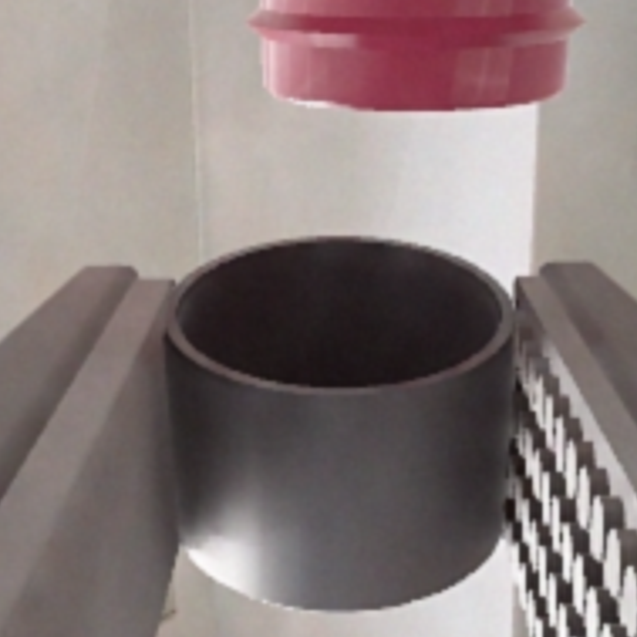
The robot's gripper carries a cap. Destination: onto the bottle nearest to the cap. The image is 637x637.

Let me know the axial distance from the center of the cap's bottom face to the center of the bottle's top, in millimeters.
14 mm

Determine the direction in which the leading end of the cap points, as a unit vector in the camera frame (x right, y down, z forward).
[0.00, -0.85, -0.53]

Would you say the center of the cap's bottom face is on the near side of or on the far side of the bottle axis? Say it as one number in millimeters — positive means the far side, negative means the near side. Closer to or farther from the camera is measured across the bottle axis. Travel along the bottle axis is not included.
-7

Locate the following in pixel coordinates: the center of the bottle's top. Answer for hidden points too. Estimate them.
(414, 91)

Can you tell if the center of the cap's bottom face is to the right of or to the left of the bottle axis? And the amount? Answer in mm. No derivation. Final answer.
left, 5 mm

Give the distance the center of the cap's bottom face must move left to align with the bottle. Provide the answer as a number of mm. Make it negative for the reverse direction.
-5

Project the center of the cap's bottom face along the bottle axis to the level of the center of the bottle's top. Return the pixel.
(338, 104)

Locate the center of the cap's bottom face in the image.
(339, 307)

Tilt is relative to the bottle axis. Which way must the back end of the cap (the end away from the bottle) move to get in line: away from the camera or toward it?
Toward it

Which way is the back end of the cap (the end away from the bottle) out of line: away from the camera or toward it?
Away from the camera

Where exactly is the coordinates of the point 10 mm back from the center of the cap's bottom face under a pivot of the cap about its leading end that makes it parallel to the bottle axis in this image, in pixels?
(339, 436)

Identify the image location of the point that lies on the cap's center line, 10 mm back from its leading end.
(338, 425)
